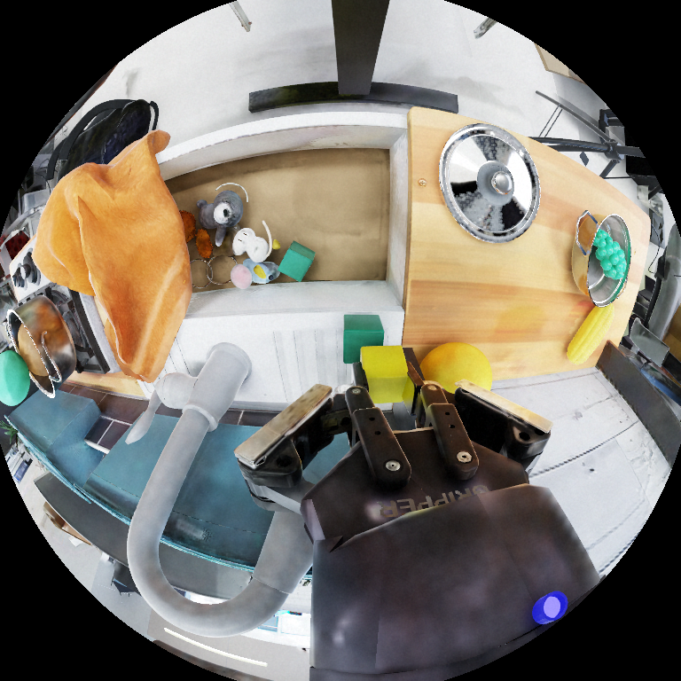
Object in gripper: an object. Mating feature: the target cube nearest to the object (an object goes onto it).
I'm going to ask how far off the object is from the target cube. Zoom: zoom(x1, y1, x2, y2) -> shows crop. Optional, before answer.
zoom(300, 300, 430, 430)
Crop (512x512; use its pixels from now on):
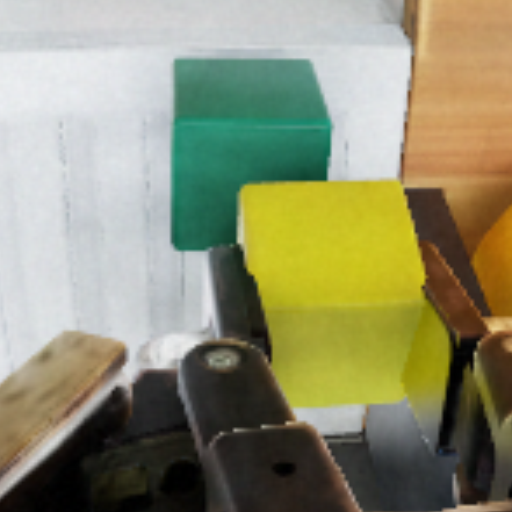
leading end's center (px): (314,235)
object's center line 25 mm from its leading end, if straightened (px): (333,323)
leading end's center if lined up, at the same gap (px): (252,207)
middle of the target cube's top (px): (250,192)
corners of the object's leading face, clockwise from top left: (239,179), (401,174), (380,284), (235,290)

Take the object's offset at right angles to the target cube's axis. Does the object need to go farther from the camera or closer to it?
Closer to the camera, by 8.7 mm.

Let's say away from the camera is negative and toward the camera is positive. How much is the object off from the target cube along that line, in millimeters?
-8.7 mm

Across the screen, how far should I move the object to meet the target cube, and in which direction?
10.4 mm to the left

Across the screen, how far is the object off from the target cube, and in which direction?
10.4 mm to the right
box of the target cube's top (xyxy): [170, 123, 336, 255]
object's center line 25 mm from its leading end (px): (332,341)

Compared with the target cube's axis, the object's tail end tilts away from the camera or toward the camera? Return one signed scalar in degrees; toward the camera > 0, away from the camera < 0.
-10

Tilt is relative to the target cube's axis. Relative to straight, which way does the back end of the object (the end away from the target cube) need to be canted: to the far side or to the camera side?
Camera side
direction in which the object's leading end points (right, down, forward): [-0.01, -0.67, 0.75]
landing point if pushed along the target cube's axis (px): (311,220)
